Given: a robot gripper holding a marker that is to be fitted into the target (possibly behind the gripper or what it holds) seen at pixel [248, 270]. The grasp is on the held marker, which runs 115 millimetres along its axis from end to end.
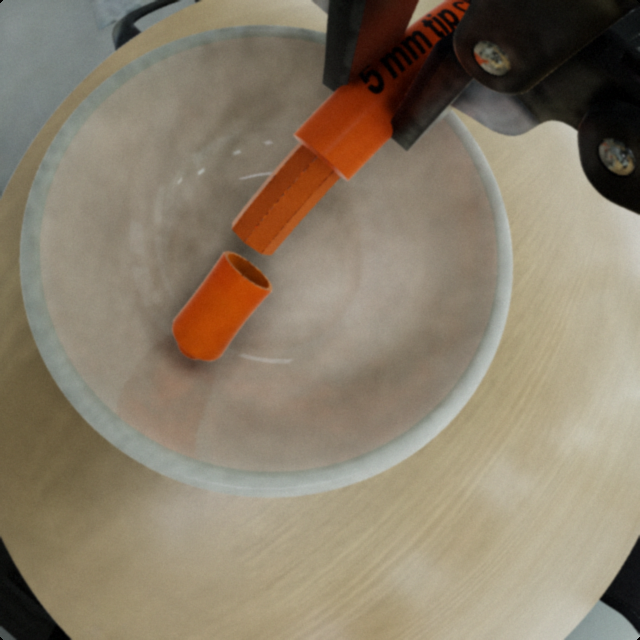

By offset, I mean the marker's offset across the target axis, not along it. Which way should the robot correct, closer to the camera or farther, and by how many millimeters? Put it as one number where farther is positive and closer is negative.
+5.3 mm
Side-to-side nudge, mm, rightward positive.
4.8 mm
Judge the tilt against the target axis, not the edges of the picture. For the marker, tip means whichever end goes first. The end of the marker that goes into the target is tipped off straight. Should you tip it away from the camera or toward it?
toward
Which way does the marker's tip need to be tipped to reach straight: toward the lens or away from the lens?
Toward the lens, by 5°.
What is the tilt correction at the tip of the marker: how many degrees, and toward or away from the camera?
5° toward the camera
